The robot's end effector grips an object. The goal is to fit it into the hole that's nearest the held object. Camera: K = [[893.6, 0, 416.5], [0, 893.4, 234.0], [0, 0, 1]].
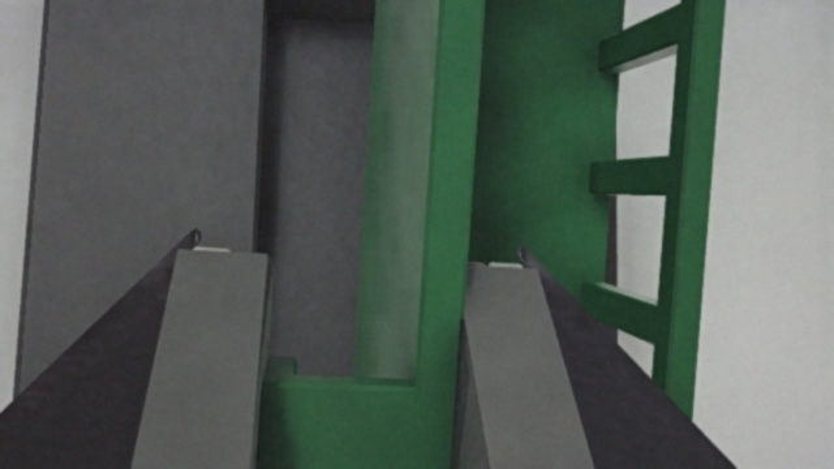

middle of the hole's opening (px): x=375, y=216
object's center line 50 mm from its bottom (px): x=639, y=160
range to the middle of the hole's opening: 13.7 cm
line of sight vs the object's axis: 12.4°
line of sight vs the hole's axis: 9.3°
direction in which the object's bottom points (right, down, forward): [-0.14, -0.06, 0.99]
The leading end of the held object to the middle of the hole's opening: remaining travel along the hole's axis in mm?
Unclear from nearly end-on: about 16 to 30 mm. A look from the side would help.
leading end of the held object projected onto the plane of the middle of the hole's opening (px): x=453, y=204
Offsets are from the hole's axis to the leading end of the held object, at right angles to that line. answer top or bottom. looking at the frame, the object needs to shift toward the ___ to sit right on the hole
bottom
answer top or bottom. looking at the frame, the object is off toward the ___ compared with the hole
top
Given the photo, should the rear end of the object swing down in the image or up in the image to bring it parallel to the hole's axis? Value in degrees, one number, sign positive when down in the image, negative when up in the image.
-10.3
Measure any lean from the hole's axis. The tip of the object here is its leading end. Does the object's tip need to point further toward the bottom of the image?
Yes
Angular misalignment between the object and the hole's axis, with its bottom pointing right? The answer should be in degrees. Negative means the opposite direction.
-1.1
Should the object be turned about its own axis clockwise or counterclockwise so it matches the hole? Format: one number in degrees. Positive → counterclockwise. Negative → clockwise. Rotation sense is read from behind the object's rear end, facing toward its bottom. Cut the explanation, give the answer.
1.1
